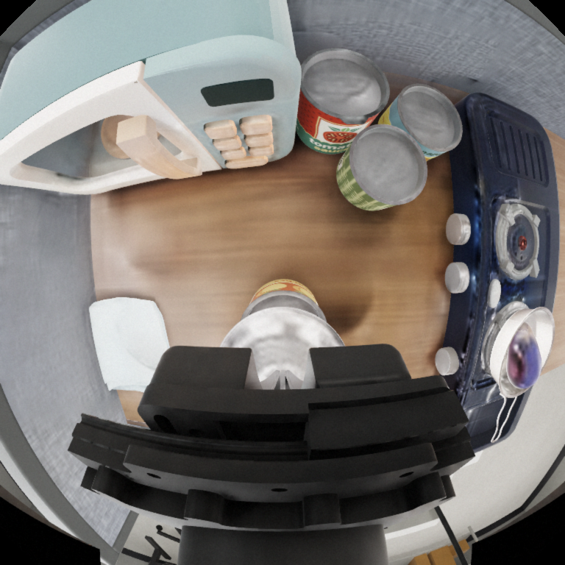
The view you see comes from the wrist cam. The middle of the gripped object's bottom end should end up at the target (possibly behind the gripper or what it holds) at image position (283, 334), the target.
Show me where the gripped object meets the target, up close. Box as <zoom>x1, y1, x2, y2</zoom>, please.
<zoom>180, 250, 440, 510</zoom>
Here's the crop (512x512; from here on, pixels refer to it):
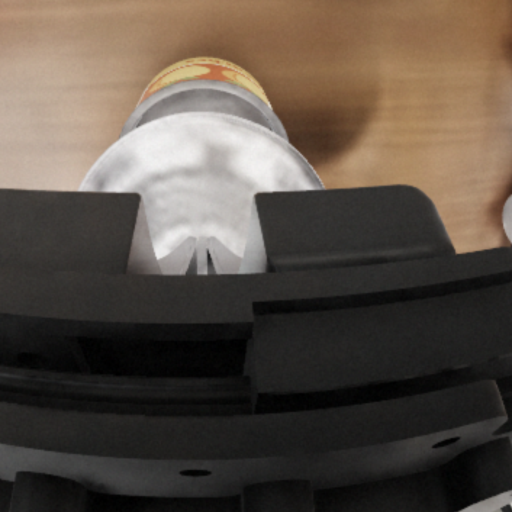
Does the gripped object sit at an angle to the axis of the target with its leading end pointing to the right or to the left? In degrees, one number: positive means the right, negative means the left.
-0.8
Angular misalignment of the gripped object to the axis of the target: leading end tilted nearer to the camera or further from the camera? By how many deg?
13.6 deg further
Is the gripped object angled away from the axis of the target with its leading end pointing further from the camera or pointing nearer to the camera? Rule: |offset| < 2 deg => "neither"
further
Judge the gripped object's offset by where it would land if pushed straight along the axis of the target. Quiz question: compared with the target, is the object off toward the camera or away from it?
Away from it
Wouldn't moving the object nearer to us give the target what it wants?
Yes
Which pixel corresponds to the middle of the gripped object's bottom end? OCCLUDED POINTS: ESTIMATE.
(203, 247)
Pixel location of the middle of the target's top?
(203, 166)
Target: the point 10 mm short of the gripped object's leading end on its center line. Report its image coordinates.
(203, 256)
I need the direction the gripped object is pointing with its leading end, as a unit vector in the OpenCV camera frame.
[-0.01, 0.07, 1.00]
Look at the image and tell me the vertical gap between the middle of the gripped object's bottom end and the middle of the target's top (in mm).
18.1
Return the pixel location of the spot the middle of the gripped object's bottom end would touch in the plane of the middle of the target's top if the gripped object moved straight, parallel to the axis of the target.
(203, 224)
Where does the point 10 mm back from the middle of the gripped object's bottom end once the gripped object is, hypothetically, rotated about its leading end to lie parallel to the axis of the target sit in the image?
(203, 262)
